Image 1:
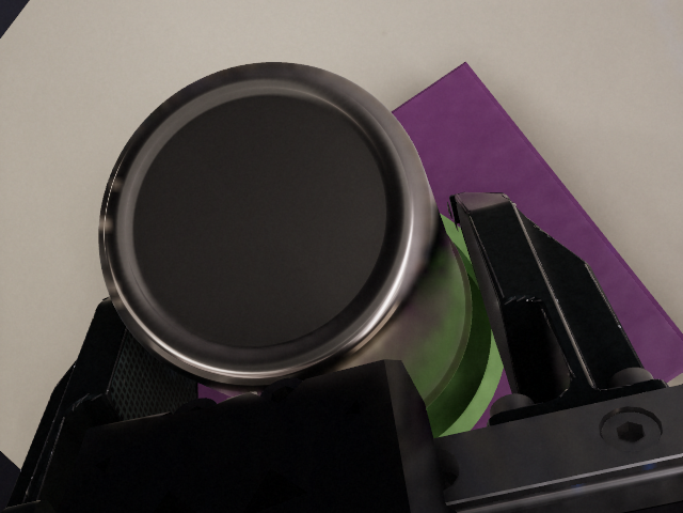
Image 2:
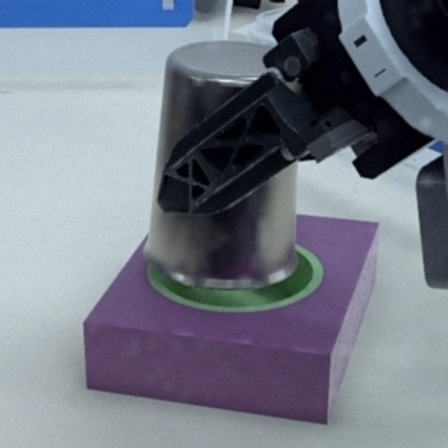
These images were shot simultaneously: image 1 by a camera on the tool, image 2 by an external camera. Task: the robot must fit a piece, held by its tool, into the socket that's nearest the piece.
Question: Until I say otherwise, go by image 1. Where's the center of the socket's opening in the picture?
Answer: (361, 330)
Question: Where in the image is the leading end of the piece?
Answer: (342, 308)
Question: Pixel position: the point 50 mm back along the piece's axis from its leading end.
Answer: (297, 260)
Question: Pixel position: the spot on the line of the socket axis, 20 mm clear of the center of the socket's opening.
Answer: (344, 314)
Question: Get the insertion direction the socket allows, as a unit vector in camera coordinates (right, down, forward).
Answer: [0.20, 0.26, 0.95]
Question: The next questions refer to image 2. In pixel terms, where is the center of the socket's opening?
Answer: (234, 270)
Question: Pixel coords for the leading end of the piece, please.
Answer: (220, 255)
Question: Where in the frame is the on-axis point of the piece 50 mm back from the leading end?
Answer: (228, 132)
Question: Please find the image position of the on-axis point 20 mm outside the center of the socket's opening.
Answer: (235, 223)
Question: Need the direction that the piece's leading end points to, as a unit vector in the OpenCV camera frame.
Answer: [-0.04, 0.88, 0.47]
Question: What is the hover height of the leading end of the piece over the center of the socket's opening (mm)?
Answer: 5.9 mm
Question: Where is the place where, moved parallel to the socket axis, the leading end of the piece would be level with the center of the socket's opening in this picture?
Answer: (220, 269)
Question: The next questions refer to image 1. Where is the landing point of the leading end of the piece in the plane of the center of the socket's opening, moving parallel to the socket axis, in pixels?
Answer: (347, 313)
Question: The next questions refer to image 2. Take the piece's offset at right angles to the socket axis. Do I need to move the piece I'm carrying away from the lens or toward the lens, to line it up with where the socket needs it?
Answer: I need to move it toward the lens.
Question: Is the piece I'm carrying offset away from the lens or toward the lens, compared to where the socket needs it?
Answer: It's offset away from the lens.
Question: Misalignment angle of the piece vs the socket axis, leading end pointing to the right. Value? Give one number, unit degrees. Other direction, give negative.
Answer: -3
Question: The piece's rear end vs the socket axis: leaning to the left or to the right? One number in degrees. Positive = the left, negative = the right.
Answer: -3
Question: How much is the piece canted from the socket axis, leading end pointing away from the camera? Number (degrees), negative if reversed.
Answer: -1
